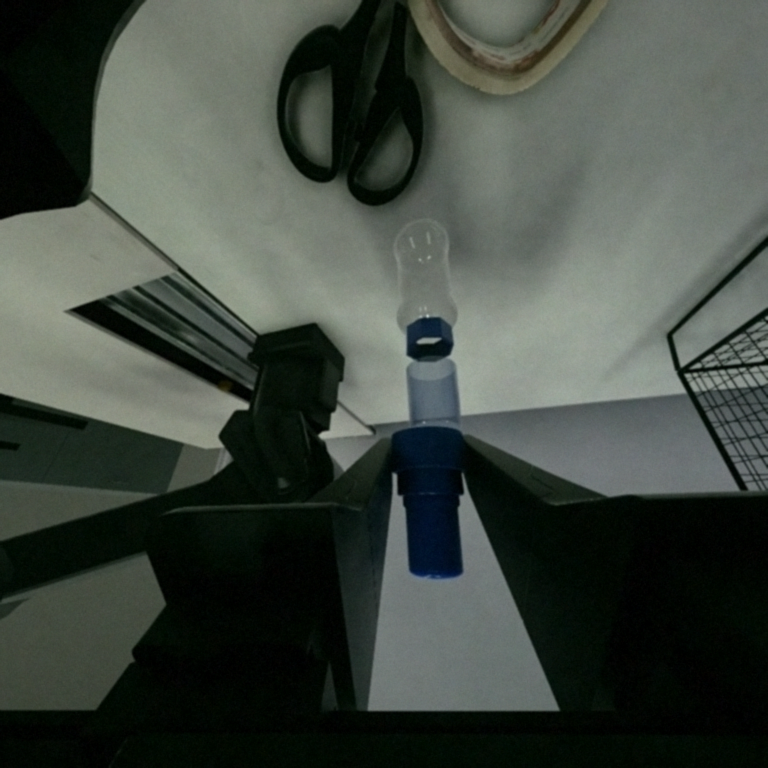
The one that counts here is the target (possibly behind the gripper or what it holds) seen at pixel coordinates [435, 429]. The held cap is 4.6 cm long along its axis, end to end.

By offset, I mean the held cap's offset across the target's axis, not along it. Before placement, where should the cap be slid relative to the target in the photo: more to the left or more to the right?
It should be slid more to the right.
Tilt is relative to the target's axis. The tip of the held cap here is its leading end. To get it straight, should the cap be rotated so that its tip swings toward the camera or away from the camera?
Away from the camera
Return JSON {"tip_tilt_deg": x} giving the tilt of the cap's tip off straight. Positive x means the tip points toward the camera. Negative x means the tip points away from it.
{"tip_tilt_deg": 2}
